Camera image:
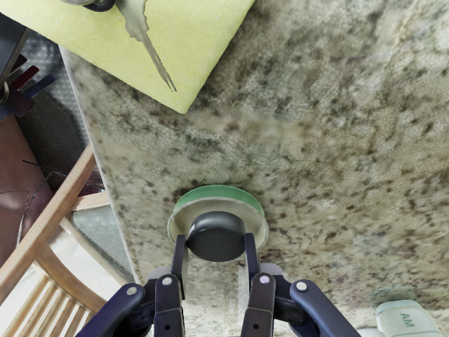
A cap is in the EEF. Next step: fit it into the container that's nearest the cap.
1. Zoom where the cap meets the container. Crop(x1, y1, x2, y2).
crop(120, 70, 320, 270)
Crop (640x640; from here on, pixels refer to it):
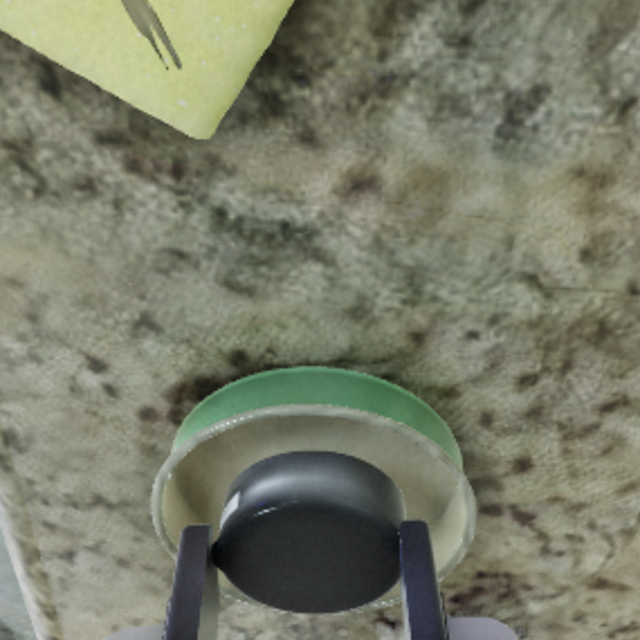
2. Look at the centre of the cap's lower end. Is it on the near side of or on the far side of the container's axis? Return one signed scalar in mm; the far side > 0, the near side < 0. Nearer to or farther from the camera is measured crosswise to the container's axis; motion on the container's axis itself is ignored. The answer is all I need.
-8.1
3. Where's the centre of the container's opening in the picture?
(313, 524)
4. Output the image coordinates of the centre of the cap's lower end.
(314, 510)
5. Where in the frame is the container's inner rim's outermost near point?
(319, 416)
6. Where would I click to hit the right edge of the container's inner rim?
(466, 533)
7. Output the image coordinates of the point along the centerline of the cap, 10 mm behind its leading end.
(313, 548)
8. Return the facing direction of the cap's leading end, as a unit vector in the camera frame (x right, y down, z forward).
[0.01, -0.63, 0.78]
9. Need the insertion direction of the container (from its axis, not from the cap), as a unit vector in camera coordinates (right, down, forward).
[0.03, -0.63, 0.78]
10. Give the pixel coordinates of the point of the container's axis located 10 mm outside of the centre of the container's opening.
(311, 561)
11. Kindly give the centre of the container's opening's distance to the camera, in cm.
20.8 cm
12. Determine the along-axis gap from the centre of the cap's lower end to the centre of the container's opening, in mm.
2.3
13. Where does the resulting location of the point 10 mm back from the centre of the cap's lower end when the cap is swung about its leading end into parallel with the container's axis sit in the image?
(312, 548)
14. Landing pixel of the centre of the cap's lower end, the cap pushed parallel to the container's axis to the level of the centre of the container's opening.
(315, 502)
